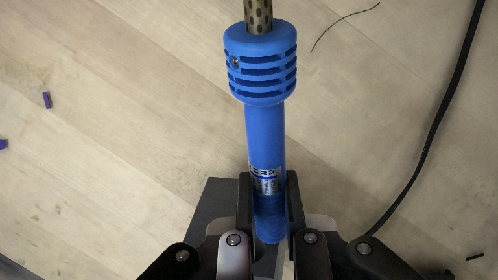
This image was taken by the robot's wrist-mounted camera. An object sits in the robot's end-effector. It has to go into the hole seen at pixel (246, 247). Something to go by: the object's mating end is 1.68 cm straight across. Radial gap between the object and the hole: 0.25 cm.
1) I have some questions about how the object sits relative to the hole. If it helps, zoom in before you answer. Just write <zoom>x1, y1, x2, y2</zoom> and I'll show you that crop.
<zoom>190, 130, 340, 280</zoom>
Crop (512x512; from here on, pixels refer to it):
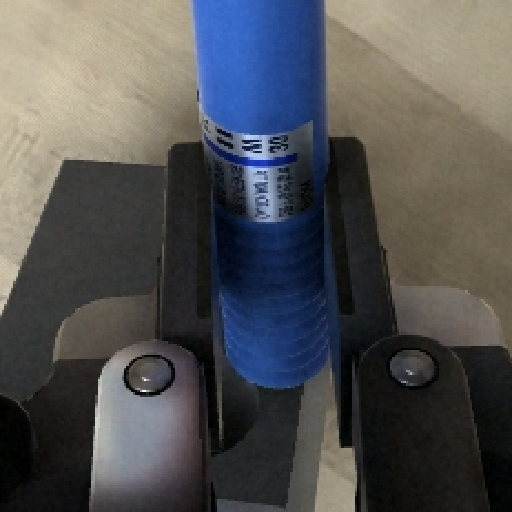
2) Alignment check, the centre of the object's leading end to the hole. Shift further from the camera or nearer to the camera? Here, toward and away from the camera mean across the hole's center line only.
further
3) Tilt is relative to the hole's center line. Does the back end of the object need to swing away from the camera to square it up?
Yes
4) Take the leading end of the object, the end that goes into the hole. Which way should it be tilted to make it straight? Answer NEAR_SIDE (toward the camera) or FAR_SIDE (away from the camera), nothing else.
NEAR_SIDE
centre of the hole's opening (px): (193, 402)
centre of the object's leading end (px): (278, 344)
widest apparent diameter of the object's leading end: 106 px
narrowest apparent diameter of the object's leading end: 87 px
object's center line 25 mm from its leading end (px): (271, 237)
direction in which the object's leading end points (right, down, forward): [0.08, 0.78, 0.62]
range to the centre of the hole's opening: 21.0 cm
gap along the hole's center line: 16 mm
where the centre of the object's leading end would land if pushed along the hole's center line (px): (281, 407)
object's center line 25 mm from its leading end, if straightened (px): (273, 233)
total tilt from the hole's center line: 2°
